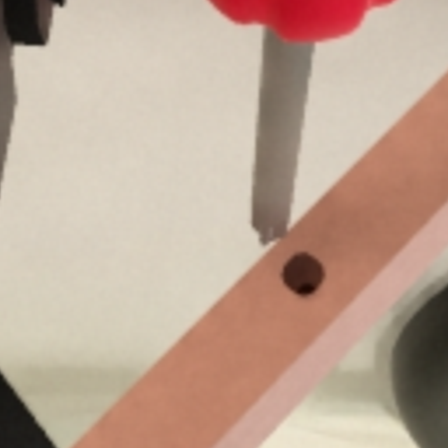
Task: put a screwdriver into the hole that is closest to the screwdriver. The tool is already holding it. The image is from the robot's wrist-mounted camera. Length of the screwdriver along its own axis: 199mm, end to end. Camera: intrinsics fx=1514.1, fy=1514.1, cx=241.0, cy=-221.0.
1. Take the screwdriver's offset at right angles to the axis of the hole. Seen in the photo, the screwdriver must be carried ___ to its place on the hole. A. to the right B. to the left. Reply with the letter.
A

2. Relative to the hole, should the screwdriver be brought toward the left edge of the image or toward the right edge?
It should be brought toward the right edge.

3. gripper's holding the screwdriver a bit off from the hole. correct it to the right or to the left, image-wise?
to the right

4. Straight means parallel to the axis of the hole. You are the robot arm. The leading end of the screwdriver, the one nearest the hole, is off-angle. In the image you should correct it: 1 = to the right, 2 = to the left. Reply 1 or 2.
1

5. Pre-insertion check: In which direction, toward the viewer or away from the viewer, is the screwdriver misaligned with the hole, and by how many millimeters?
Away from the viewer, 4 mm

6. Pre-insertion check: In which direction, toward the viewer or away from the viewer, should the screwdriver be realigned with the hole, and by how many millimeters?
Toward the viewer, 4 mm

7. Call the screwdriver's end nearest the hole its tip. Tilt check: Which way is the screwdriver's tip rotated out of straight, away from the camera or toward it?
The tip is rotated 2.7° away from the camera.

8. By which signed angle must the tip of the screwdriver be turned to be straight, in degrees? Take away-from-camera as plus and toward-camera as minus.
-2.7°

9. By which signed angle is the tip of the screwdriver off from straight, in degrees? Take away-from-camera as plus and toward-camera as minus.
+2.7°
